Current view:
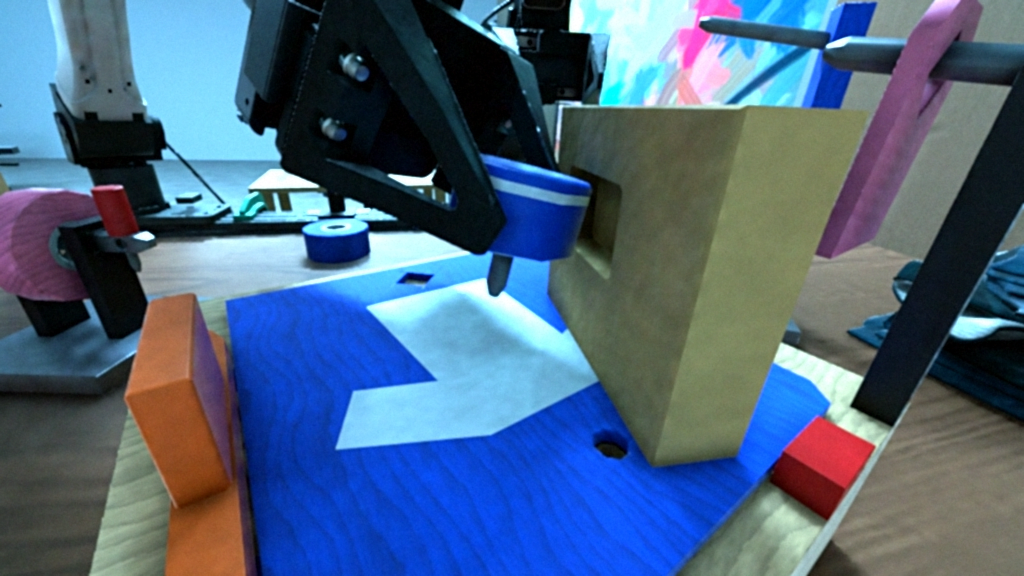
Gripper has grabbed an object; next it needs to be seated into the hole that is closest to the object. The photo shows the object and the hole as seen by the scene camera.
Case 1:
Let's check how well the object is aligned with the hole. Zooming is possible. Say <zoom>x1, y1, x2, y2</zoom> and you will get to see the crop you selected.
<zoom>400, 80, 670, 350</zoom>
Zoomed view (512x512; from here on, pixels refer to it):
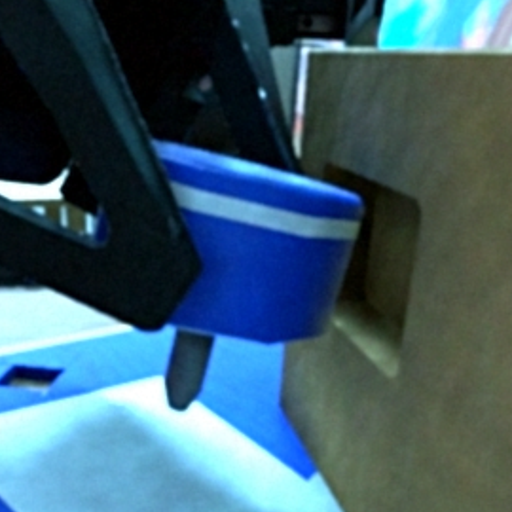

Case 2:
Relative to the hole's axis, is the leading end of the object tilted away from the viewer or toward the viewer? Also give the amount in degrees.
0°

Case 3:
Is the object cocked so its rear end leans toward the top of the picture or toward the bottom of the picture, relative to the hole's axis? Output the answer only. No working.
up

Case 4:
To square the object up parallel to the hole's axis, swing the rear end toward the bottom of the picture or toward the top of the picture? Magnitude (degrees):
down, 12°

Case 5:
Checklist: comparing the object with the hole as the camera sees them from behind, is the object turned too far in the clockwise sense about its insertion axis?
No

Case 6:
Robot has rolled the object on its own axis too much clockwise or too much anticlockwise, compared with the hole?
anticlockwise

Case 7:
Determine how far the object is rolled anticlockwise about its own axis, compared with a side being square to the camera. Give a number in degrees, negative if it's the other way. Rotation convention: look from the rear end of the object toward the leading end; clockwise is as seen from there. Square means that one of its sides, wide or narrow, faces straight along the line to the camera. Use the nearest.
-8

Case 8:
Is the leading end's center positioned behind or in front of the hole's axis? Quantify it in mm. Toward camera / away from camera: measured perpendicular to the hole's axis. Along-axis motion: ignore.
behind, 0.1 mm

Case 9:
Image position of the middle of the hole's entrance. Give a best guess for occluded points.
(356, 259)

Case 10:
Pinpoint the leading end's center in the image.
(330, 261)

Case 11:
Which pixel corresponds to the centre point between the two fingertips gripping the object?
(252, 285)

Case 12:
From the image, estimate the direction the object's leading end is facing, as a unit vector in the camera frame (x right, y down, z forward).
[0.96, 0.17, 0.22]

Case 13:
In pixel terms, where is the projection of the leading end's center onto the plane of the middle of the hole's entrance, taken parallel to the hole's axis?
(355, 261)

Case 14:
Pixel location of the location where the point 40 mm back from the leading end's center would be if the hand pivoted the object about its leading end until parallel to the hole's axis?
(118, 263)
